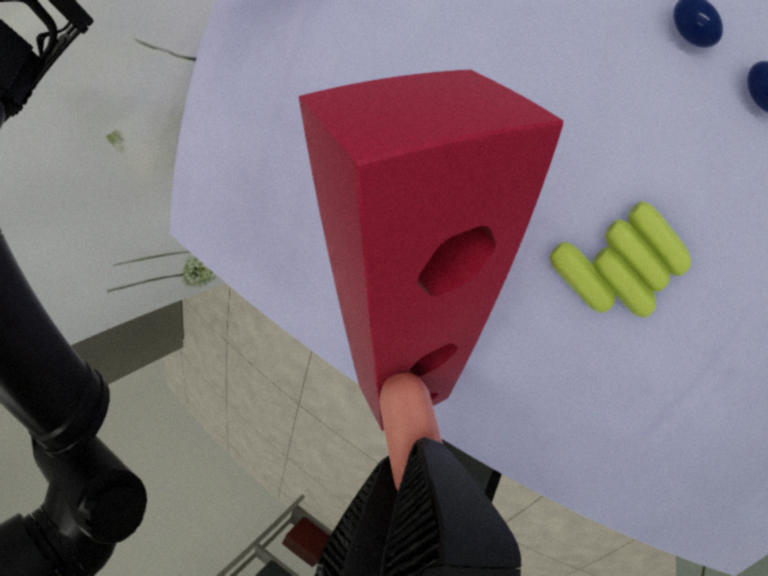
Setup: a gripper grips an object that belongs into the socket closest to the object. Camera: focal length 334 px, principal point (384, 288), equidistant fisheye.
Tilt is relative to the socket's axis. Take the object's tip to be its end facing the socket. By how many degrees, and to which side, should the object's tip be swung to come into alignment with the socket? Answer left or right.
14 degrees, left

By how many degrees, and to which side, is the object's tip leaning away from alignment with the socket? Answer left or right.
14 degrees, right

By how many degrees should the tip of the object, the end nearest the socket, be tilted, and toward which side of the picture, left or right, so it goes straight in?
14° to the left

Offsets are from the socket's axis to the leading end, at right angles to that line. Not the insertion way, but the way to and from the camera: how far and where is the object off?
7.0 mm too close to the camera

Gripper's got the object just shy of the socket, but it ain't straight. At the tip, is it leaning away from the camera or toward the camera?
Away

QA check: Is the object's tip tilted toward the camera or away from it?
The tip is tilted 10° away from the camera.

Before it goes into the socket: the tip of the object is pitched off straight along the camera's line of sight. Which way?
Away from the lens

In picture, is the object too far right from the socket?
No
